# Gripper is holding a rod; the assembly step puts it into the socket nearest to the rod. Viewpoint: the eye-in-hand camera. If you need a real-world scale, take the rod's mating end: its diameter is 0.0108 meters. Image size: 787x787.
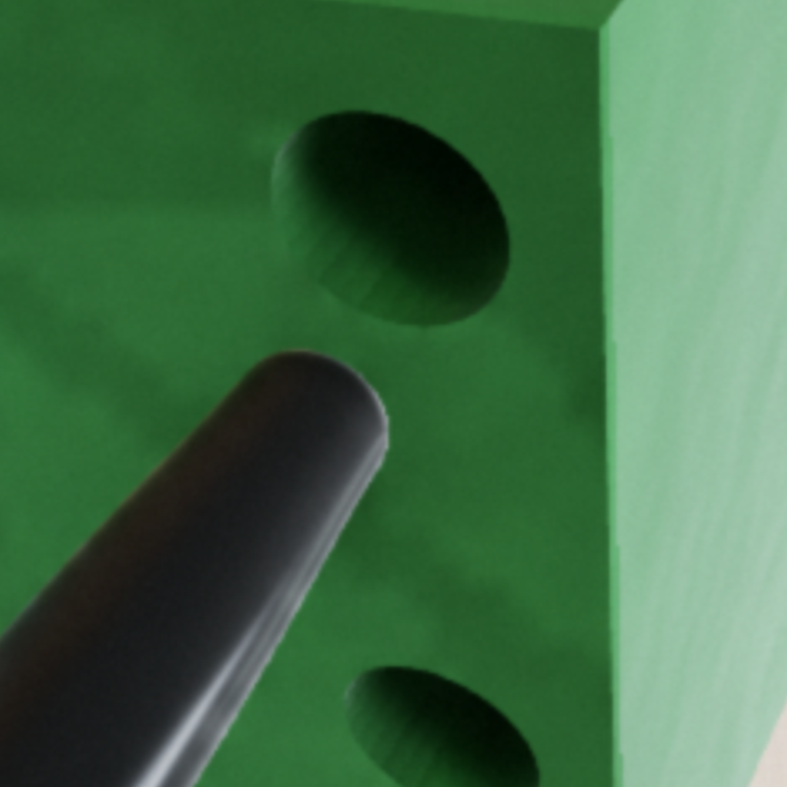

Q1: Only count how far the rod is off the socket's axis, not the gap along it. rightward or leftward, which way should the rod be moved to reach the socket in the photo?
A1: leftward
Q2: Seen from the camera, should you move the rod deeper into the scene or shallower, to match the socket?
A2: Deeper
